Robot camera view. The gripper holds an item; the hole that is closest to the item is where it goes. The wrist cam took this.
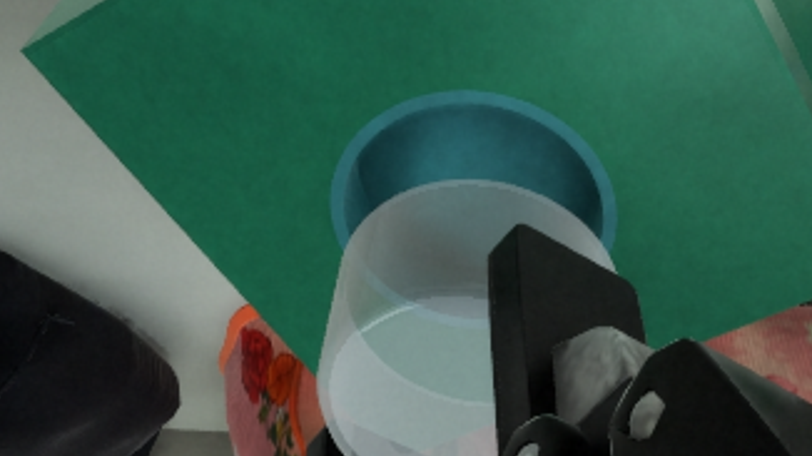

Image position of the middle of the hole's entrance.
(473,218)
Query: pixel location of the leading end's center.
(479,300)
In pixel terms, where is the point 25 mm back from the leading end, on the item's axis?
(465,407)
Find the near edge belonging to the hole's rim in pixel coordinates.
(485,104)
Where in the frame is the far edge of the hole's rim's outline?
(462,318)
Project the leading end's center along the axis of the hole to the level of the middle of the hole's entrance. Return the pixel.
(490,199)
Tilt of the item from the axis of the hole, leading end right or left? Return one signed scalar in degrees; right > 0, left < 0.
+1
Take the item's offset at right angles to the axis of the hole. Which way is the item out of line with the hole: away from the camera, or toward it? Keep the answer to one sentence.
It is out of line toward the camera.
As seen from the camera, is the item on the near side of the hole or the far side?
near
